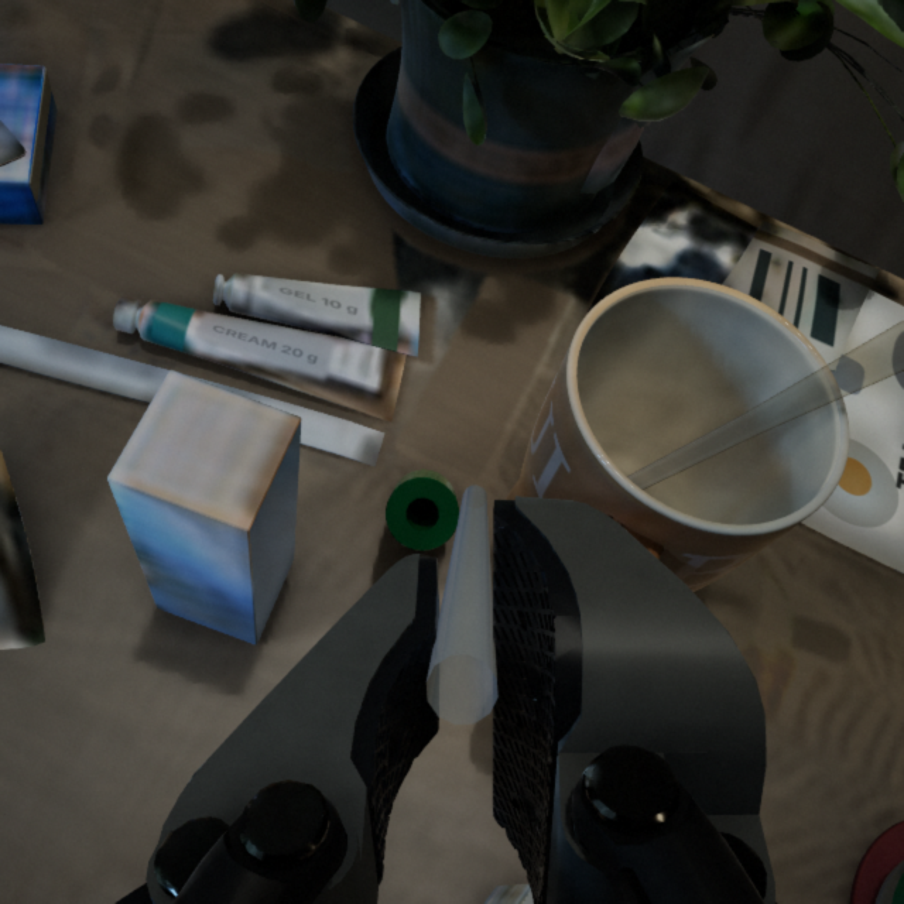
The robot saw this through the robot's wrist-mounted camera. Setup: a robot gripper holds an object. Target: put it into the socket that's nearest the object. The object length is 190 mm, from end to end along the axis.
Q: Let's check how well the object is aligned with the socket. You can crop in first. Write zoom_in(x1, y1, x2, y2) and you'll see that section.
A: zoom_in(350, 410, 550, 610)
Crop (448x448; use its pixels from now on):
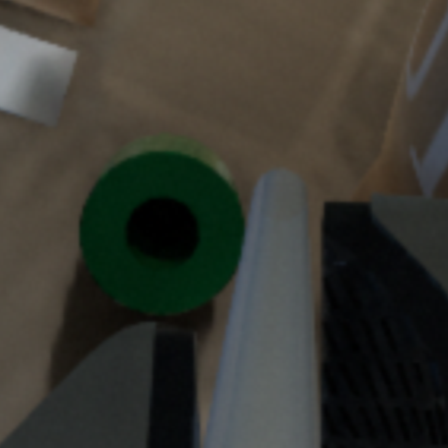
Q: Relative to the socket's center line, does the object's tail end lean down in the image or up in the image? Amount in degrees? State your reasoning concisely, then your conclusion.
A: Leading end at (280, 195)
50 mm back along its center line: (277, 240)
If it were straight, that would be at (300, 234)
The difference has a component of 6.4 px down in the image
At about 8.31 px/mm, that's 6.4 / 8.31 = 0.8 mm
Its tail end leans asin(0.8 / 50) = 1° that way, so its leading end points up in the image
Answer: down, 1°
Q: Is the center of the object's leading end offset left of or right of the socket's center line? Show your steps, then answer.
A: Leading end at (280, 195), socket at (162, 233)
Gap along the axis ≈ 28.3 mm
Pushed straight in, it lands at (272, 178)
Its miss has a component of 110.2 px right
Scale that way ≈ 6.29 px/mm
Offset = 110.2 / 6.29 = 17.5 mm
Answer: right
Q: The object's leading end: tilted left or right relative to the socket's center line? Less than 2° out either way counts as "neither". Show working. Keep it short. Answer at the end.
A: Leading end at (280, 195)
50 mm back along its center line: (277, 240)
If it were straight, that would be at (300, 234)
The difference has a component of 23.0 px left
At about 8.39 px/mm, that's 23.0 / 8.39 = 2.7 mm
Its tail end leans asin(2.7 / 50) = 3° that way, so its leading end points right
Answer: right
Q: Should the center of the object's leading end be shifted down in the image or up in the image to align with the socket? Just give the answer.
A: down
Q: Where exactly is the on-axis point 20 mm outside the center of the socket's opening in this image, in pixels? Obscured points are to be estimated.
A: (160, 248)
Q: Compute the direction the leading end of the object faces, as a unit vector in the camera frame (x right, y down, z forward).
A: [0.03, -0.06, 1.00]
